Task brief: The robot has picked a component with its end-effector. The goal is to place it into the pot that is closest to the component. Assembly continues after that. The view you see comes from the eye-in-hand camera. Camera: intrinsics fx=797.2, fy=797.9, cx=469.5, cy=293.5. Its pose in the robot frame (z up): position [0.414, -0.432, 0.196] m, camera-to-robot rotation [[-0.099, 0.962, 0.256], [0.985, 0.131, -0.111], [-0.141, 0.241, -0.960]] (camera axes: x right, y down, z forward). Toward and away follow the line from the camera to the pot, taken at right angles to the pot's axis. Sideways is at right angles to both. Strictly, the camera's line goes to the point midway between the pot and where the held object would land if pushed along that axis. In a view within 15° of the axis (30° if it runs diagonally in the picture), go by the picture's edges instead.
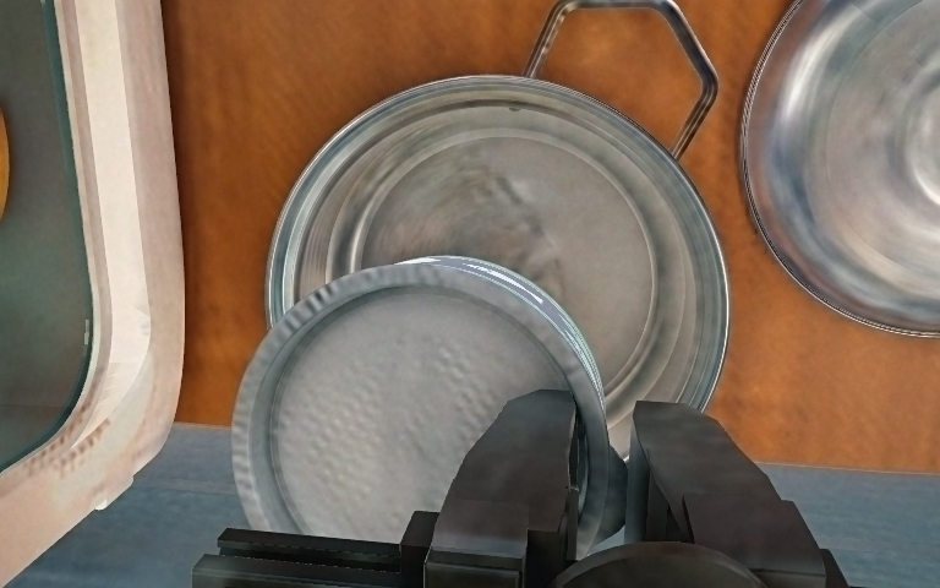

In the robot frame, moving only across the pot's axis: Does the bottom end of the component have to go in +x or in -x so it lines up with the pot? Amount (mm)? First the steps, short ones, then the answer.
Move right ≈ -0.3 mm, along [0.29, 0.96, 0.00]
Move away from the camera ≈ -18.4 mm, along [0.96, -0.29, 0.00]
x: -0.3 × 0.29 + -18.4 × 0.96 = -17.8 mm
=> 17.8 mm -x
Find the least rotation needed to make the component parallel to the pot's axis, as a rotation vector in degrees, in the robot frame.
[-2, 7, 0]
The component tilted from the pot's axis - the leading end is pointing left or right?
right
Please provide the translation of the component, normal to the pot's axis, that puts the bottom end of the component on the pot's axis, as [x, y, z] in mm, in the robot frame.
[-17.7, 5.0, 0.0]
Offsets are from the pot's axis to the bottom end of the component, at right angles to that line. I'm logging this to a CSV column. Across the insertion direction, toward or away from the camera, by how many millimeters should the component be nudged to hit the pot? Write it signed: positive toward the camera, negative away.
18.4
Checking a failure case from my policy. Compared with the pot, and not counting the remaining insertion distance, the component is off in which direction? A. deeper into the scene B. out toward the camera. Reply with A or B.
A
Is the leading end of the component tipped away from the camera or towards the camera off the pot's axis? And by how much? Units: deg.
6° away
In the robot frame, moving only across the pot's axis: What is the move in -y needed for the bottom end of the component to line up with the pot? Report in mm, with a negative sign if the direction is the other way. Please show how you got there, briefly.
Move right ≈ -0.3 mm, along [0.29, 0.96, 0.00]
Move away from the camera ≈ -18.4 mm, along [0.96, -0.29, 0.00]
y: -0.3 × 0.96 + -18.4 × -0.29 = 5.0 mm
=> -5.0
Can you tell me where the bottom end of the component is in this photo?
(448, 411)
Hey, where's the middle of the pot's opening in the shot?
(488, 317)
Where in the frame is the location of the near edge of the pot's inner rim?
(582, 101)
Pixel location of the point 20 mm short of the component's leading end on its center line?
(428, 440)
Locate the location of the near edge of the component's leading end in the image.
(512, 269)
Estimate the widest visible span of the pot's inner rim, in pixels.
454
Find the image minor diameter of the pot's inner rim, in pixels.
430
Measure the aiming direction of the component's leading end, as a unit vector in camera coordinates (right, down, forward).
[0.16, -0.12, 0.98]
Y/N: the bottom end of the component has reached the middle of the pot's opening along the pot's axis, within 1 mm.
no
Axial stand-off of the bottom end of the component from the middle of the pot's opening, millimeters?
12.2 mm
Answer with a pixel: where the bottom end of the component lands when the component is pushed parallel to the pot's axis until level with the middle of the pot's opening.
(457, 390)
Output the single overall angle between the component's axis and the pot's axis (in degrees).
7
